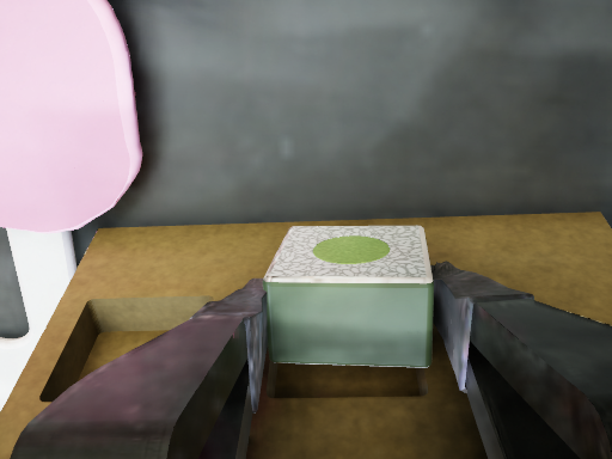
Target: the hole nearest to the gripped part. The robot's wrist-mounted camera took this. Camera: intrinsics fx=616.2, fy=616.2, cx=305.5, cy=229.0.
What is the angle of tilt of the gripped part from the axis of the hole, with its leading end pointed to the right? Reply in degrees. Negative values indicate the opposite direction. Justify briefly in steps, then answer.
Leading end at (353, 324)
20 mm back along its center line: (351, 254)
If it were straight, that would be at (352, 262)
The difference has a component of 0.4 px to the left
At about 4.15 px/mm, that's 0.4 / 4.15 = 0.1 mm
Its rear end leans asin(0.1 / 20) = 0° that way
=> 0
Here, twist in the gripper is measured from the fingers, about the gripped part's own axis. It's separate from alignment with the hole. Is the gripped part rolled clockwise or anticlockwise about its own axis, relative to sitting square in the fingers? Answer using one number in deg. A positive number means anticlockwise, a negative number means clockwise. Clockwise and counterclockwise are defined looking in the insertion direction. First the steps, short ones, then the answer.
Across its leading end, its midline runs from (281, 322) to (428, 326)
Square in the fingers, that would run from (280, 327) to (427, 321)
So it's rolled about 7° clockwise
=> -7
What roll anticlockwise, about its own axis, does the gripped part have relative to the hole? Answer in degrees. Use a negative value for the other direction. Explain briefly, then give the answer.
Across its leading end, its midline runs from (281, 322) to (428, 326)
Matched to the hole, that would run from (280, 326) to (427, 322)
So it's rolled about 5° clockwise
=> -5
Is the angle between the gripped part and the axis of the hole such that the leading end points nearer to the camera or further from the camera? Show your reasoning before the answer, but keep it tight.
If it were straight, the gripped part would be seen about 46° from end-on
It's seen about 58° from end-on
Its rear end leans 58 - 46 = 12° further from the camera, so its leading end points nearer to the camera
=> nearer
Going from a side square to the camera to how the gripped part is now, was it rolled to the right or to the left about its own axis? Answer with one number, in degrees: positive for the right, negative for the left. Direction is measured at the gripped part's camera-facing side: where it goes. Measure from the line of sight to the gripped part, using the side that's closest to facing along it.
-4
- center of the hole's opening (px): (344, 339)
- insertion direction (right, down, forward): [0.06, 0.82, 0.57]
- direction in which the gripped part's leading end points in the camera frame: [0.05, 0.92, 0.39]
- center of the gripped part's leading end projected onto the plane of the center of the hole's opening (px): (353, 339)
